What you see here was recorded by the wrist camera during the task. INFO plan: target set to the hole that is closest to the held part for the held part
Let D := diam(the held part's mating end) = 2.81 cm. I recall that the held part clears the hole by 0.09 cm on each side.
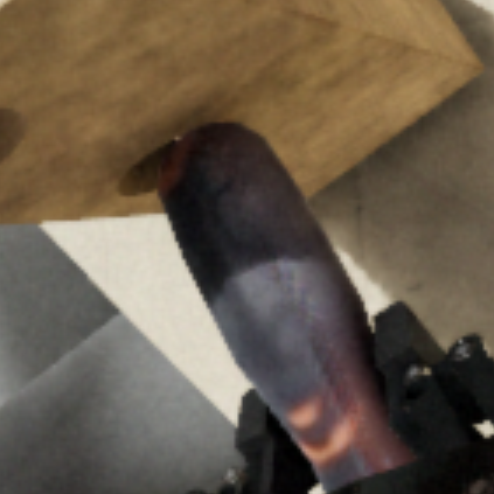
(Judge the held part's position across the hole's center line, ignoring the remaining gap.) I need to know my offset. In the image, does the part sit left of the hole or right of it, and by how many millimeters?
Right of it, 6 mm
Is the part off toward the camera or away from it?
toward
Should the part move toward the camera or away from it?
away
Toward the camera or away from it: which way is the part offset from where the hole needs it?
Toward
